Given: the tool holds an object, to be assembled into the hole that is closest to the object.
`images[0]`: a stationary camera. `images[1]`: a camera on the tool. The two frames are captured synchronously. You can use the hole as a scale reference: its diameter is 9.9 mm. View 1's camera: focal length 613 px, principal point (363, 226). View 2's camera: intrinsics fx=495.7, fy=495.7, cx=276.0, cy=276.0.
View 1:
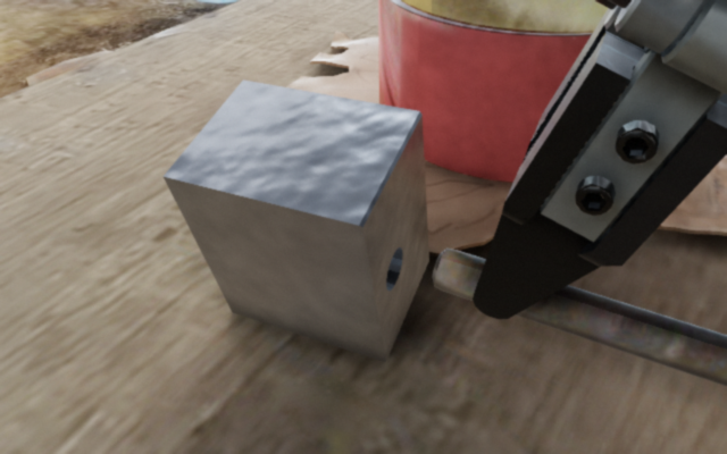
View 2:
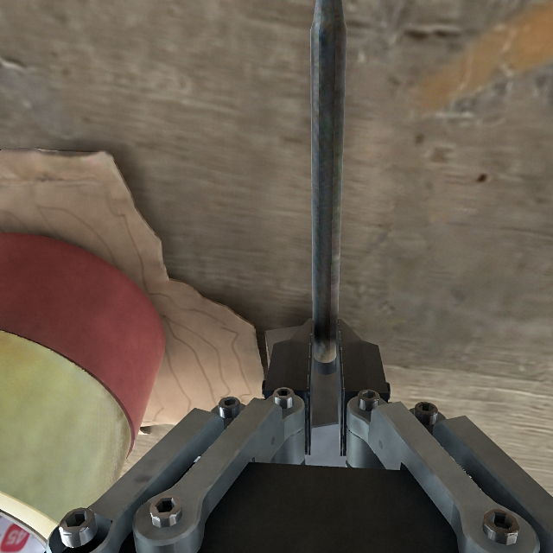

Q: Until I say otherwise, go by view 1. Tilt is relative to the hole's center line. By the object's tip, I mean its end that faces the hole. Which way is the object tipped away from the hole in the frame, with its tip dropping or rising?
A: rising

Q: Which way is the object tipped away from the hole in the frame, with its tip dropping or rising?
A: rising

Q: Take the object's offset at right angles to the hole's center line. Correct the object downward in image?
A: Yes

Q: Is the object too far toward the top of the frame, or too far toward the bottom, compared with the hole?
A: Too far toward the top

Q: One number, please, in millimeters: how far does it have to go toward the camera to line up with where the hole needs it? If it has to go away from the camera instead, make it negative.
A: -2.1 mm

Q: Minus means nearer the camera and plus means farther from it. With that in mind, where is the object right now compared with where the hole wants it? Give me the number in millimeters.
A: -2.1 mm

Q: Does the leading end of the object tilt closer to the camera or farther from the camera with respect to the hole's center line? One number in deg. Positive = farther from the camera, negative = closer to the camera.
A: -3

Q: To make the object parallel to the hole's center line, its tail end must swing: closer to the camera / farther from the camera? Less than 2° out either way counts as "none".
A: Closer

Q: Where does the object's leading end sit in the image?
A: (436, 266)

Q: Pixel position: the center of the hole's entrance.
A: (394, 269)

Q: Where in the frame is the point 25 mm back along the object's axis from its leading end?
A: (554, 304)

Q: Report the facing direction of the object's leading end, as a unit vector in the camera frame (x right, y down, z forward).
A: [-0.91, -0.29, 0.28]

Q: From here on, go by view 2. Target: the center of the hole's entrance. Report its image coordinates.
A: (325, 365)

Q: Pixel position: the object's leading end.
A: (324, 356)

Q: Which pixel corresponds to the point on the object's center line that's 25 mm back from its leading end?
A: (325, 305)

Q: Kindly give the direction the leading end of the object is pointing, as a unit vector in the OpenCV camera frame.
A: [0.05, 0.82, 0.58]

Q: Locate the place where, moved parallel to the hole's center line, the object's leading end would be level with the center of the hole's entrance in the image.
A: (324, 372)

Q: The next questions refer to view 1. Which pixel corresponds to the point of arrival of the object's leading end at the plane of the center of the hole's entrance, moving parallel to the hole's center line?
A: (395, 255)

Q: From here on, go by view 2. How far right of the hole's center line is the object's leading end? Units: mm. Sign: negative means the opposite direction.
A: -0.5

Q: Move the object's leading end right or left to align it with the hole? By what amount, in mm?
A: 0.5 mm right
